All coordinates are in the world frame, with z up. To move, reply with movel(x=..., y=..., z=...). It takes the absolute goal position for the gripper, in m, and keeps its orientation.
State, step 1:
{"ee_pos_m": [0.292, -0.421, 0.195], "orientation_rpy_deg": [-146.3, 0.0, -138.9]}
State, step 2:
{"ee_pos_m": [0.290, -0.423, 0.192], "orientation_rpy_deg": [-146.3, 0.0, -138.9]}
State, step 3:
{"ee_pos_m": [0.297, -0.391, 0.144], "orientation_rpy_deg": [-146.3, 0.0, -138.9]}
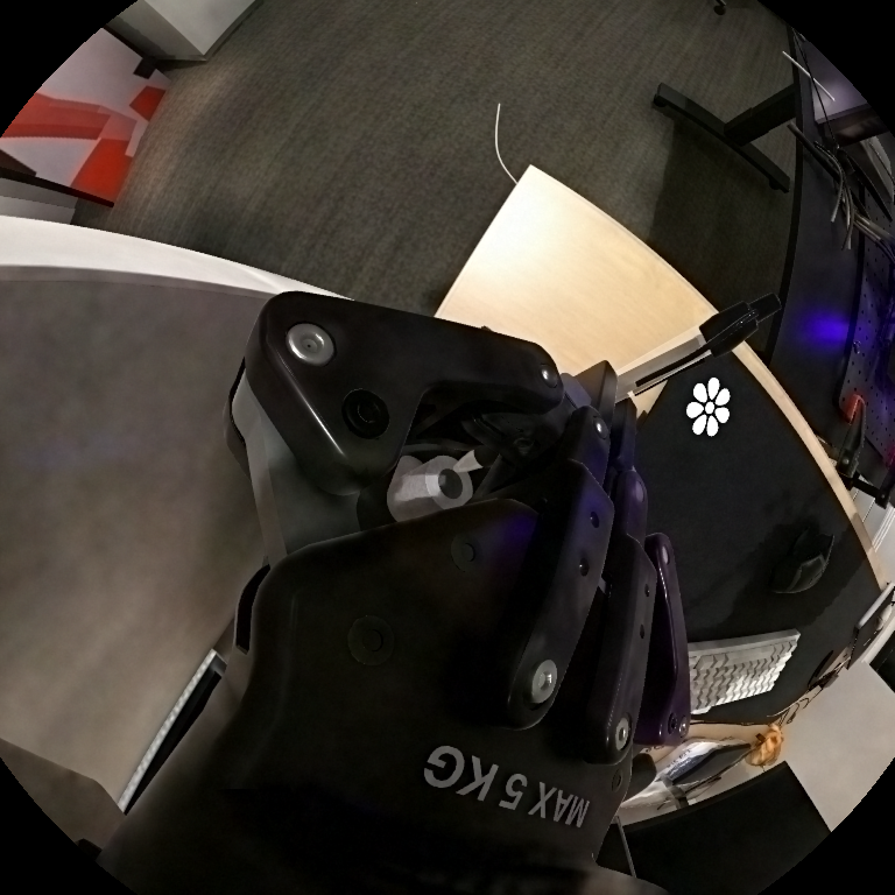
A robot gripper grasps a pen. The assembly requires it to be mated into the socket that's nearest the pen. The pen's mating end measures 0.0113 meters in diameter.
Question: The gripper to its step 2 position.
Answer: movel(x=0.290, y=-0.423, z=0.192)
